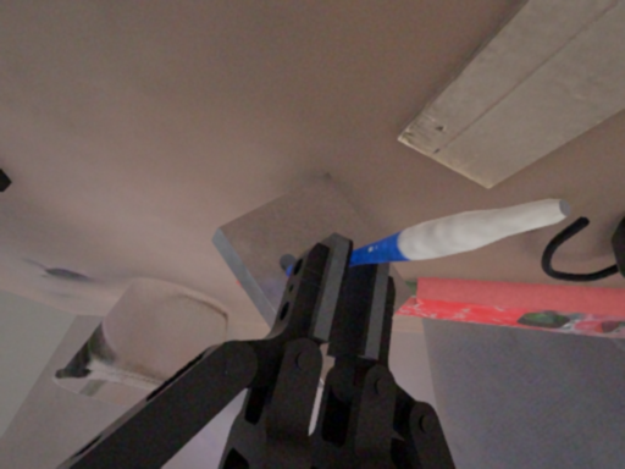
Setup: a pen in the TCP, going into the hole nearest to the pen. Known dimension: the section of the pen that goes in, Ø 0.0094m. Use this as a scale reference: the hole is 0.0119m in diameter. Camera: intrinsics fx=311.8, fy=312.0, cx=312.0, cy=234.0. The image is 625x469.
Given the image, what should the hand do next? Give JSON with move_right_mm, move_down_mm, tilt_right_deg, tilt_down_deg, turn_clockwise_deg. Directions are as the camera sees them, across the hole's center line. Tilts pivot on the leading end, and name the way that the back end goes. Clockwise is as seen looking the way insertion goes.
{"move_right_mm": 2.3, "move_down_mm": -7.9, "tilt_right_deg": 3, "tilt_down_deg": -11, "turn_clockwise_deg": 0}
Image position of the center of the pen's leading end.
[286, 273]
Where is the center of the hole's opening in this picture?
[288, 263]
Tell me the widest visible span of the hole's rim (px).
19 px
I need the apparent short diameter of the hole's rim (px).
17 px
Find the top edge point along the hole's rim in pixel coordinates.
[288, 254]
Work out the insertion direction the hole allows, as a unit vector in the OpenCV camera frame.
[-0.45, 0.35, 0.82]
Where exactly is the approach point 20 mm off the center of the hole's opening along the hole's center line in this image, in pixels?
[302, 253]
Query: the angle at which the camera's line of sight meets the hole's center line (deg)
28°
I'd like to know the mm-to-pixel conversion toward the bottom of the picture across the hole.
1.5
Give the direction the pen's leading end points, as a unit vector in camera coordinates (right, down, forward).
[-0.39, 0.18, 0.90]
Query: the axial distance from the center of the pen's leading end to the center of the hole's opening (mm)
3.2 mm
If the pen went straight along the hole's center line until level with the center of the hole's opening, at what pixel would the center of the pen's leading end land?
[284, 275]
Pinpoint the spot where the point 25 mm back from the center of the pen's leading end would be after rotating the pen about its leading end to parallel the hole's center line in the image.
[304, 261]
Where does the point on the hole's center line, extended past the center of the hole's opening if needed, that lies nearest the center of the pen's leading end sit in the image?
[290, 261]
